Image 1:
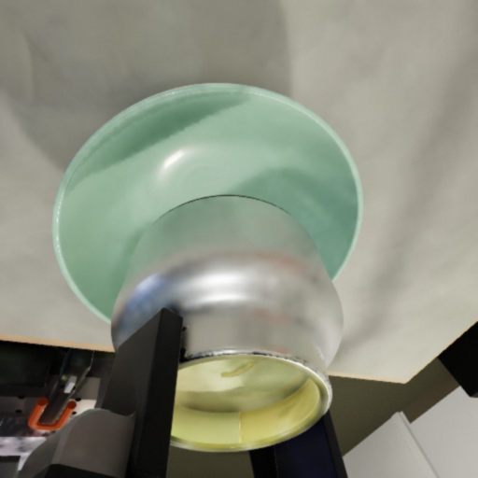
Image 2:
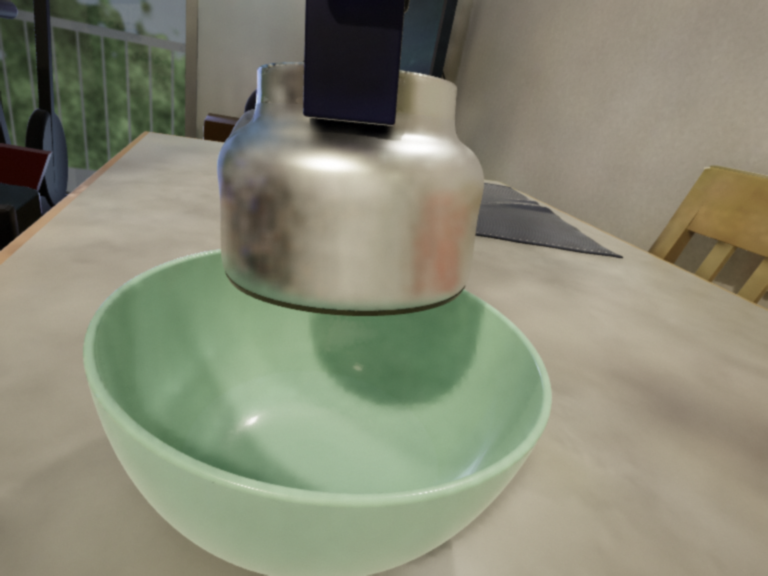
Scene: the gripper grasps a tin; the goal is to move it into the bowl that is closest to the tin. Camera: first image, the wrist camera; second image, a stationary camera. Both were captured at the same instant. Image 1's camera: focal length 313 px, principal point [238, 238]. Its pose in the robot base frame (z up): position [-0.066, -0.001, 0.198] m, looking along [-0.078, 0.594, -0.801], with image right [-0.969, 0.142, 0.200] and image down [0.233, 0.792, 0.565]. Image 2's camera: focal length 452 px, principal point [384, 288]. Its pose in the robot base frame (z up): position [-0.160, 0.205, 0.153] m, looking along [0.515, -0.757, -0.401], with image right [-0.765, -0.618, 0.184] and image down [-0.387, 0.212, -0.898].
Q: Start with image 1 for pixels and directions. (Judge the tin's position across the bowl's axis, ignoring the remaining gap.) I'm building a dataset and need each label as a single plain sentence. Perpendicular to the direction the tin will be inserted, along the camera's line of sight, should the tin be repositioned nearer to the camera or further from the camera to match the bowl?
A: It should be repositioned further from the camera.
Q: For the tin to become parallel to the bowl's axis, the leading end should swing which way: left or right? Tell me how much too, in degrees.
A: Left, 8.1°
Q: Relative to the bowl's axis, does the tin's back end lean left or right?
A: Left
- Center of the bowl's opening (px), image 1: [221, 250]
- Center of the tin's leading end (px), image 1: [226, 272]
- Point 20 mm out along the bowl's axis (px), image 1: [228, 276]
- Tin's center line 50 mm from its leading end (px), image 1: [231, 377]
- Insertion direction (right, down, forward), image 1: [-0.20, -0.56, 0.80]
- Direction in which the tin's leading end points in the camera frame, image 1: [-0.06, -0.59, 0.81]
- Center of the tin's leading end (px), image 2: [348, 272]
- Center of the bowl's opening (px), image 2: [337, 321]
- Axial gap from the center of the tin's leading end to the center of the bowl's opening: 19 mm
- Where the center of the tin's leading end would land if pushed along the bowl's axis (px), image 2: [340, 319]
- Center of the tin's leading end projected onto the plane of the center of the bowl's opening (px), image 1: [220, 247]
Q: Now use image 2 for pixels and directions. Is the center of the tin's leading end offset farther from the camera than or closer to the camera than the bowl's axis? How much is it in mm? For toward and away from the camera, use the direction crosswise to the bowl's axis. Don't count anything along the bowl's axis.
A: Farther, 2 mm
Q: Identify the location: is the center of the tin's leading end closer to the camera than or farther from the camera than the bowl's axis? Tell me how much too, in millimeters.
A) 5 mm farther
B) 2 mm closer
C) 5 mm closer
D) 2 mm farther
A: D
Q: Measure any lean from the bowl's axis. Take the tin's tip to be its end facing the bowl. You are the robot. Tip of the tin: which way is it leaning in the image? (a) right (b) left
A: a
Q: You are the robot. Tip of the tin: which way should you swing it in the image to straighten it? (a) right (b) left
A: b
